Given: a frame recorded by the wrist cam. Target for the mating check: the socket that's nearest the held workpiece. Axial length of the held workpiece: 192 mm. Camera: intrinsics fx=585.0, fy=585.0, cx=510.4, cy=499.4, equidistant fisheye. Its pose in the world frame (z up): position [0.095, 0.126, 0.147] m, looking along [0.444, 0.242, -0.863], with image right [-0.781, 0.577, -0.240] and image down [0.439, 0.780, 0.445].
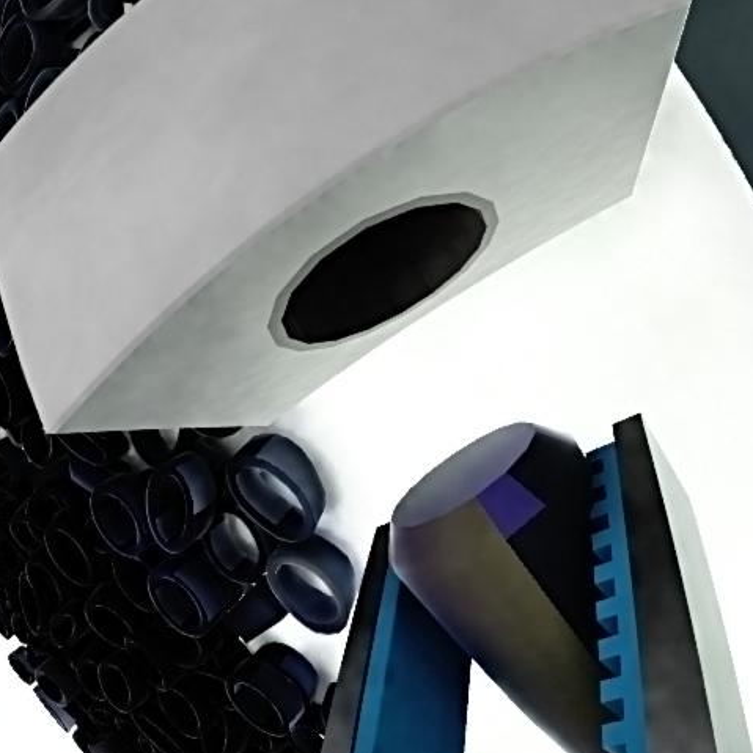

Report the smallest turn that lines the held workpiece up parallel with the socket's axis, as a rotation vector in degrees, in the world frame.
[17, -1, 4]

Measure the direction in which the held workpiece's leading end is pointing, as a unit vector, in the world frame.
[-0.08, -0.99, 0.09]

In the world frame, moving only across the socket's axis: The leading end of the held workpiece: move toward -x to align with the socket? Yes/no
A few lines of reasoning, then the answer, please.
Move to the right ≈ 4.5 mm, along [-0.89, 0.09, -0.45]
Move further from the camera ≈ 3.8 mm, along [0.46, 0.18, -0.87]
x: 4.5 × -0.89 + 3.8 × 0.46 = -2.3 mm
=> yes

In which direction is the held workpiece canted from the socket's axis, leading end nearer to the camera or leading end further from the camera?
nearer

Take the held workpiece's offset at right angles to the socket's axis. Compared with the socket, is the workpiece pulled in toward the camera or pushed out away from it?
Pulled in

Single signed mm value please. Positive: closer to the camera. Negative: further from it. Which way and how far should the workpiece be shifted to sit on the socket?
-3.8

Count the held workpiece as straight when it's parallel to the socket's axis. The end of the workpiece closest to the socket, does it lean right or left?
It leans left.

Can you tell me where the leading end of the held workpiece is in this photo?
[458, 469]

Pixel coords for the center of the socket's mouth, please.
[387, 278]

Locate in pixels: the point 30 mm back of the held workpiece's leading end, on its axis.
[586, 645]

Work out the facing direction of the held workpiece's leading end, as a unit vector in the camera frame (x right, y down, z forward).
[-0.54, -0.77, -0.35]

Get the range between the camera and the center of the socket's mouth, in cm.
7.5 cm

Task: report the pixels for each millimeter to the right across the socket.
8.1

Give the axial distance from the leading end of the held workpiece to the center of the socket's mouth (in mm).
25.1 mm

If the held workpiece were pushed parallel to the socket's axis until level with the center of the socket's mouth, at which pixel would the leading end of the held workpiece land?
[350, 288]

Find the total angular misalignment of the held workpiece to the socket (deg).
17°
